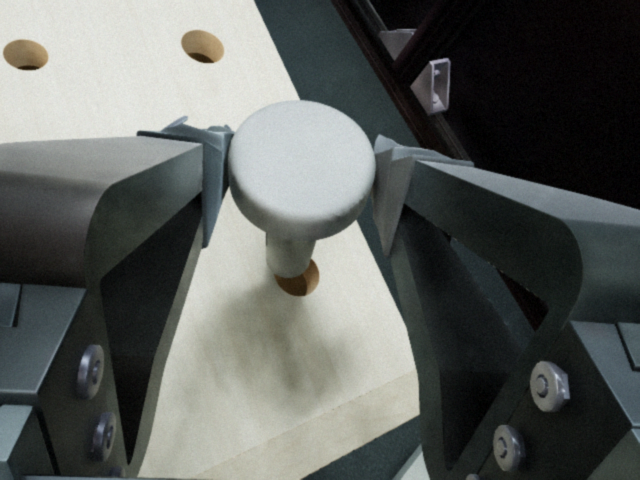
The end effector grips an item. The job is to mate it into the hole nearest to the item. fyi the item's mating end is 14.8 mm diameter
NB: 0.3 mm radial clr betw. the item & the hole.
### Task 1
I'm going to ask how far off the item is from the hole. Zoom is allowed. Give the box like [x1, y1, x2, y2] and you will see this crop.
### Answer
[230, 150, 440, 360]
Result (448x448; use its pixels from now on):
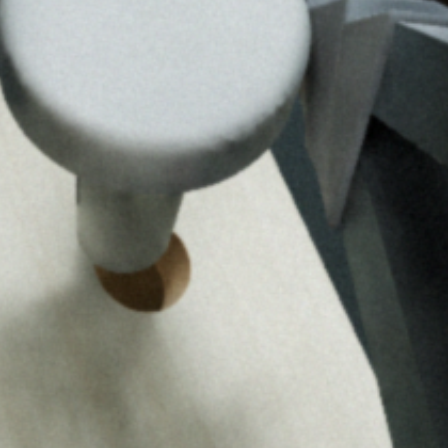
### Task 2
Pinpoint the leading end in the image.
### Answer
x=123, y=230
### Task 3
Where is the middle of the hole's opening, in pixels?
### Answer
x=143, y=263
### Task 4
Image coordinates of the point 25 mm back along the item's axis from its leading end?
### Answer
x=136, y=149
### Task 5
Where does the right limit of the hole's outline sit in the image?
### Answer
x=191, y=269
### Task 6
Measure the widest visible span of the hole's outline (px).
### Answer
102 px
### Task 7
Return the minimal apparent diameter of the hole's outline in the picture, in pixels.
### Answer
90 px
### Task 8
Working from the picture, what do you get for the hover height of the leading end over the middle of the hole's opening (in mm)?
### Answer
2.2 mm
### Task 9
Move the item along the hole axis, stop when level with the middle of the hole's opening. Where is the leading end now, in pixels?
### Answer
x=119, y=235
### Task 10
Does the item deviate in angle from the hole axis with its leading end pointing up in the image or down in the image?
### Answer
Down
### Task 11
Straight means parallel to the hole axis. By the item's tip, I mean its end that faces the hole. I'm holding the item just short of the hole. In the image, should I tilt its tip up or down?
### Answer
Up
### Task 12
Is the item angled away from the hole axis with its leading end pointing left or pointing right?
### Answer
Right
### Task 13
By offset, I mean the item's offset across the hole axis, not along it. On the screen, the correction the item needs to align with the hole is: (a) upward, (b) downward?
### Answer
(b) downward
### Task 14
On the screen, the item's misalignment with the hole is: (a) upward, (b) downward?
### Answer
(a) upward
